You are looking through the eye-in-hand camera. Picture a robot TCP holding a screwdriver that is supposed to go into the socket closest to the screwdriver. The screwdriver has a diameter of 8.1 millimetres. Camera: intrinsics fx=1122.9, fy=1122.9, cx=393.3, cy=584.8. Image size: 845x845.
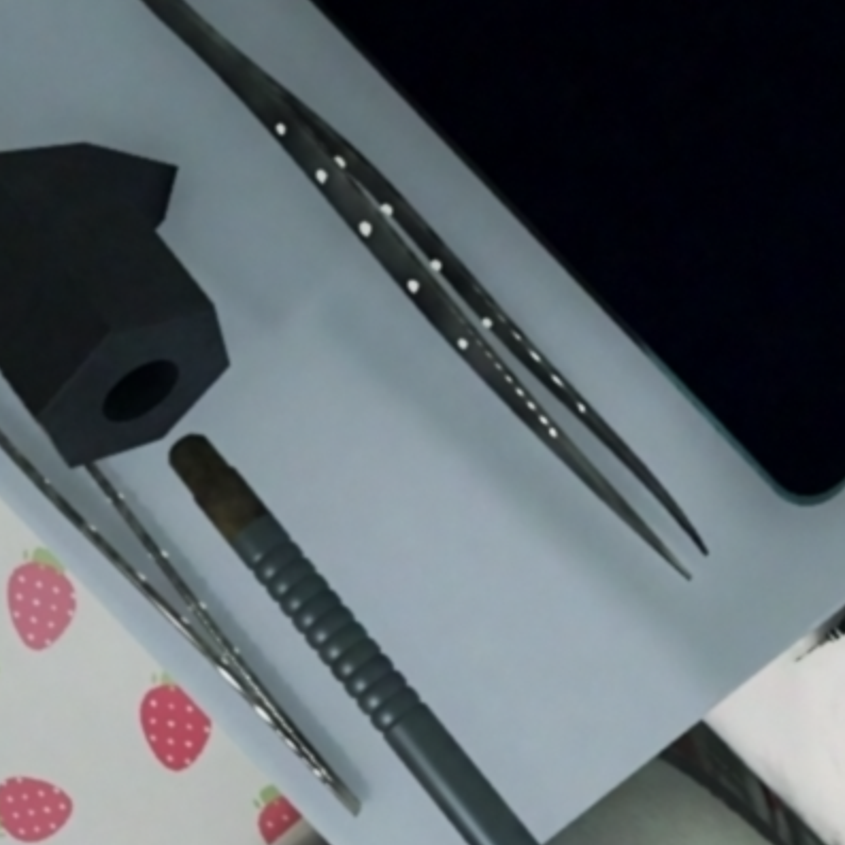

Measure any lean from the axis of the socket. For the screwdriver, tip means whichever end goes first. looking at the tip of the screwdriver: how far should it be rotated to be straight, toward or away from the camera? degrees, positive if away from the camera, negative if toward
+4°
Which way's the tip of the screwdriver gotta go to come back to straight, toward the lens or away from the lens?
Away
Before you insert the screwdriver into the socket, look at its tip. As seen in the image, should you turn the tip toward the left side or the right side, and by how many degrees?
The right side, 2 degrees
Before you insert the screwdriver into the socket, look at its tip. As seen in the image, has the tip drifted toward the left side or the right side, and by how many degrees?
The left side, 2 degrees
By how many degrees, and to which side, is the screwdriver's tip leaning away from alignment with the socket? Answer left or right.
2 degrees, left
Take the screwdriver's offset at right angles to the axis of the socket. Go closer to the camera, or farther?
Closer.
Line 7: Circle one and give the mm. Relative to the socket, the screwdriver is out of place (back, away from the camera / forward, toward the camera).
Back, away from the camera, 7.7 mm
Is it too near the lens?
No
